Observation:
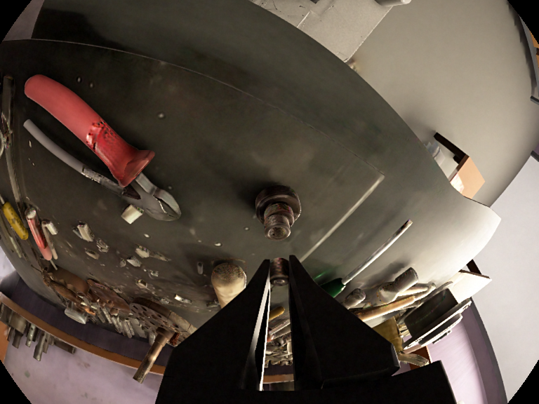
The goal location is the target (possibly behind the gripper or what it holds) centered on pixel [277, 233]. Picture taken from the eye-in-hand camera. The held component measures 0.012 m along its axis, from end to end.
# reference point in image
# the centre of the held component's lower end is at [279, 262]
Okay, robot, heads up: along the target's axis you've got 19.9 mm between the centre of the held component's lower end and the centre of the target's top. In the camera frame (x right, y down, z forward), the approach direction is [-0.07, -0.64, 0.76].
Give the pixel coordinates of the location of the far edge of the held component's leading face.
[280, 267]

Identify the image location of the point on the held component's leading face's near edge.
[278, 256]

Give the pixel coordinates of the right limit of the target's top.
[290, 231]

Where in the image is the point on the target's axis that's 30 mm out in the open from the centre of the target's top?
[282, 276]

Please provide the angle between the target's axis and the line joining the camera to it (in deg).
49°

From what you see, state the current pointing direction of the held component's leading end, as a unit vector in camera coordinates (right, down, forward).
[0.02, -0.66, 0.75]

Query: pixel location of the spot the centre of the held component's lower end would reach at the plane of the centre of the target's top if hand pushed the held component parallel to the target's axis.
[276, 235]

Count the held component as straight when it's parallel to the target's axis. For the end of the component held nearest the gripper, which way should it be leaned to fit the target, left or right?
right

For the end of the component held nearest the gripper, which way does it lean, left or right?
left

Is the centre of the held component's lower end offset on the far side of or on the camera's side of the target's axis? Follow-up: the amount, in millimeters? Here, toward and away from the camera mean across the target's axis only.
far side, 1.8 mm

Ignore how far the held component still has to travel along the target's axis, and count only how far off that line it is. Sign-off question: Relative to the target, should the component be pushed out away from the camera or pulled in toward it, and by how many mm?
In toward the camera, 1.8 mm
